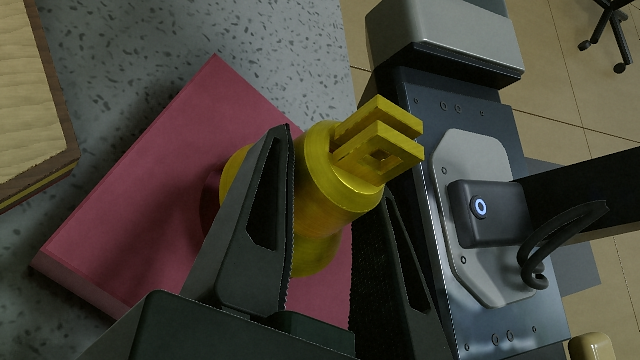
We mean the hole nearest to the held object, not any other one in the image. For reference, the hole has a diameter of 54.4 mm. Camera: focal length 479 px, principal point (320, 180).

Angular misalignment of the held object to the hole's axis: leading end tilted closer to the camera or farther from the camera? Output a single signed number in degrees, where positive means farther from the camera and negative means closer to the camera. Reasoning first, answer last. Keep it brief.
If it were straight, the held object would be seen about 34° from end-on
It's seen about 41° from end-on
Its back end leans 41 - 34 = 7° farther from the camera, so its leading end points closer to the camera
Answer: -7
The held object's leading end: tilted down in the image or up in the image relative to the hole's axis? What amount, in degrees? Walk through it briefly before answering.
Leading end at (285, 206)
50 mm back along its center line: (376, 143)
If it were straight, that would be at (374, 164)
The difference has a component of 18.5 px up in the image
At about 3.41 px/mm, that's 18.5 / 3.41 = 5.4 mm
Its back end leans asin(5.4 / 50) = 6° that way, so its leading end points down in the image
Answer: Down, 6 deg
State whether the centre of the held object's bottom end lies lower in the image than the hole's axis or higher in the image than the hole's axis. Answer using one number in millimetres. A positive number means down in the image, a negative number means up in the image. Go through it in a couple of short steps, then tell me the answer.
Leading end at (285, 206), hole at (264, 215)
Gap along the axis ≈ 17.2 mm
Pushed straight in, it lands at (263, 216)
Its miss has a component of 0.6 px down in the image
Scale that way ≈ 2.51 px/mm
Offset = 0.6 / 2.51 = 0.2 mm
Answer: 0.2
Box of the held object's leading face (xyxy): [218, 141, 342, 277]
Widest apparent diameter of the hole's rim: 137 px
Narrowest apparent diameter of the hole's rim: 117 px
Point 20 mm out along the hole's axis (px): (291, 202)
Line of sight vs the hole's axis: 32 deg
